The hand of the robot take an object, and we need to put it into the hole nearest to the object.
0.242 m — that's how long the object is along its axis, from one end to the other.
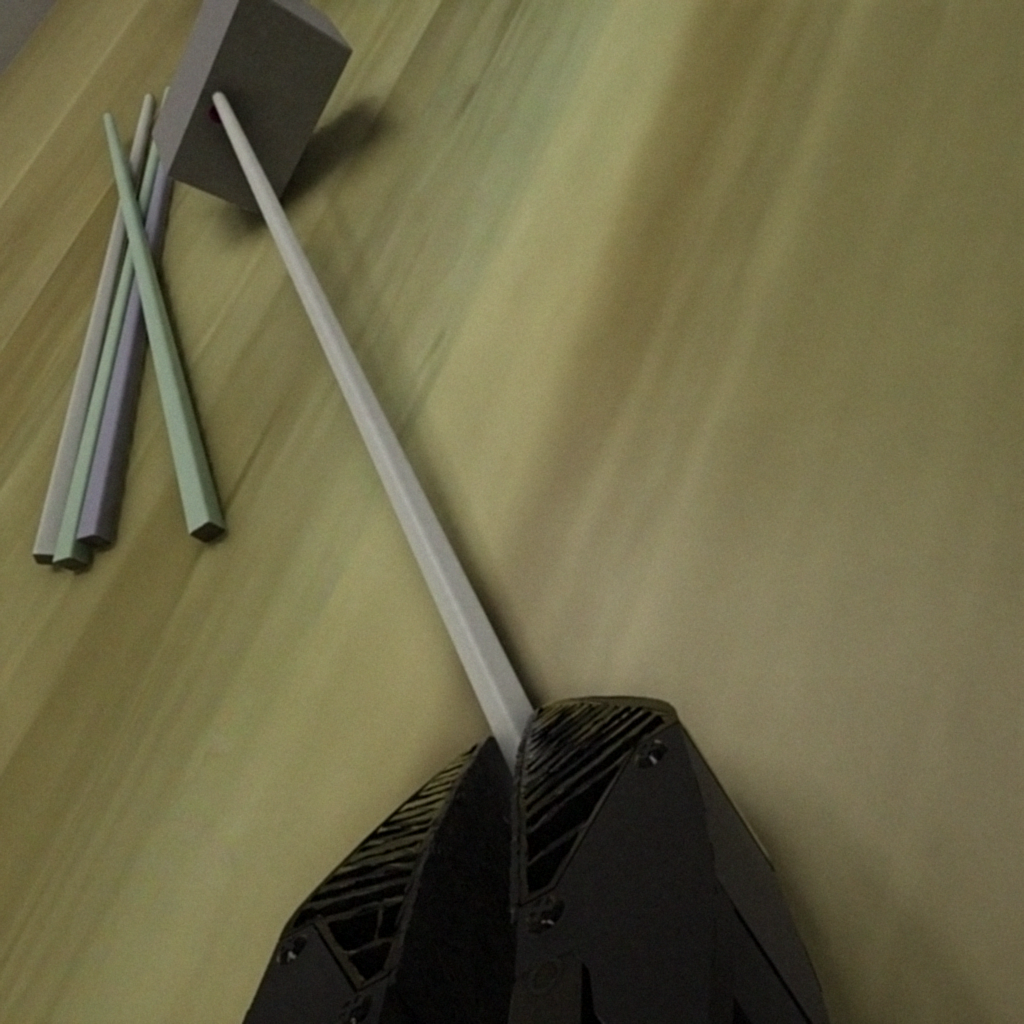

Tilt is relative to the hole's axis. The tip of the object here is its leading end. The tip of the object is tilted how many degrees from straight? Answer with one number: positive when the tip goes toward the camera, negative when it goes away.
+9°
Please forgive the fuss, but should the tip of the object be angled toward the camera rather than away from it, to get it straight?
No
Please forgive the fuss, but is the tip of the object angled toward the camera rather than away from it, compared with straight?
Yes
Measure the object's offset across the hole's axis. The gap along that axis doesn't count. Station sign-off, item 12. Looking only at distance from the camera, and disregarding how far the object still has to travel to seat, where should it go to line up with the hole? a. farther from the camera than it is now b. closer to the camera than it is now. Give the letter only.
a
